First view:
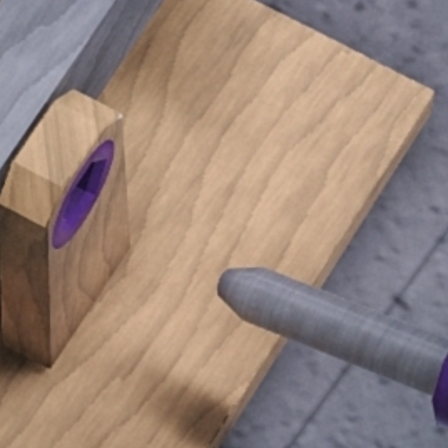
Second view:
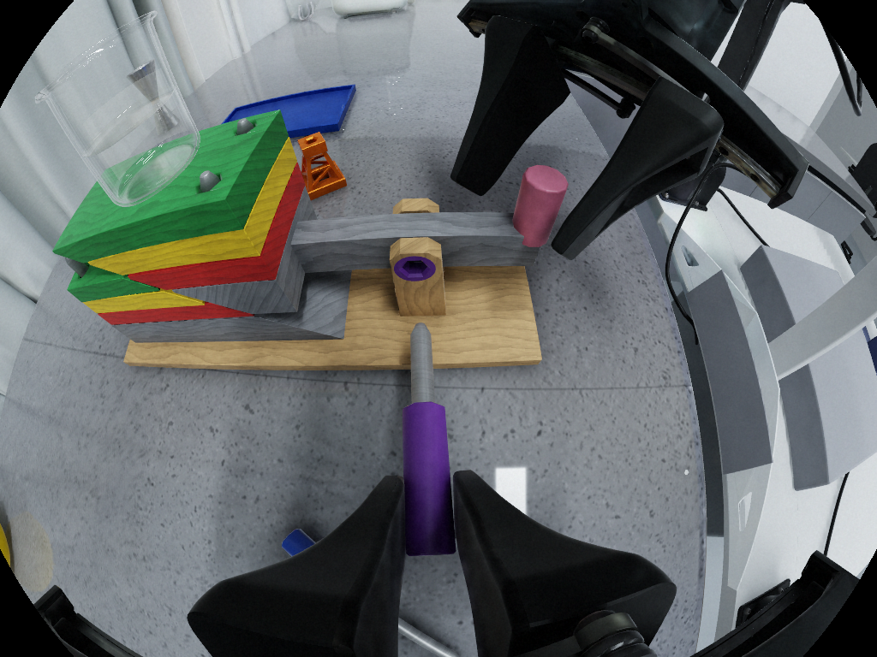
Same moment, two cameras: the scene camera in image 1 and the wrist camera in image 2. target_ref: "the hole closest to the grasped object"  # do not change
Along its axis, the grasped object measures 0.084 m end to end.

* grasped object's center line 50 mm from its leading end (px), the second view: (425, 449)

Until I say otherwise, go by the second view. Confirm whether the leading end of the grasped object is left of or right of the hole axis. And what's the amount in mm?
right, 2.2 mm

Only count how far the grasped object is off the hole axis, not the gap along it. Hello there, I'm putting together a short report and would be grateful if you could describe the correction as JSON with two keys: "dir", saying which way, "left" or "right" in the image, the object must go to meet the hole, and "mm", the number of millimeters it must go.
{"dir": "left", "mm": 2.2}
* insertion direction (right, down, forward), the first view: [-0.86, -0.45, 0.24]
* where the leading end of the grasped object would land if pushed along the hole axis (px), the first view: (88, 210)
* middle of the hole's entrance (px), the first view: (81, 193)

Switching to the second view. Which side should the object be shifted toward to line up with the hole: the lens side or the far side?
the lens side

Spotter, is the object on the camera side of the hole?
No
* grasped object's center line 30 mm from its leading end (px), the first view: (414, 357)

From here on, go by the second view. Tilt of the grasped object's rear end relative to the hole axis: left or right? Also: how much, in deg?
right, 1 degree
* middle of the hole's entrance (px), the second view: (414, 268)
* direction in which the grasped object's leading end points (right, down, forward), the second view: [-0.06, -0.79, 0.61]

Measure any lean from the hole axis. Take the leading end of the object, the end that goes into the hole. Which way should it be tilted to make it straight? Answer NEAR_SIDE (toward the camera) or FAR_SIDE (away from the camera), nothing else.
NEAR_SIDE

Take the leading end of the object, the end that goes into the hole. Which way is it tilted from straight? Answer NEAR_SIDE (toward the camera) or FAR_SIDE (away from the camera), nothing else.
FAR_SIDE
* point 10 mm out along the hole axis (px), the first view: (144, 226)
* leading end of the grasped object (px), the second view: (420, 325)
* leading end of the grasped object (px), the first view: (222, 281)
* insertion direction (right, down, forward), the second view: [-0.03, -0.89, 0.45]
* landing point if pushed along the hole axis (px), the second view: (420, 280)
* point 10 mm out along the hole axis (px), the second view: (414, 289)
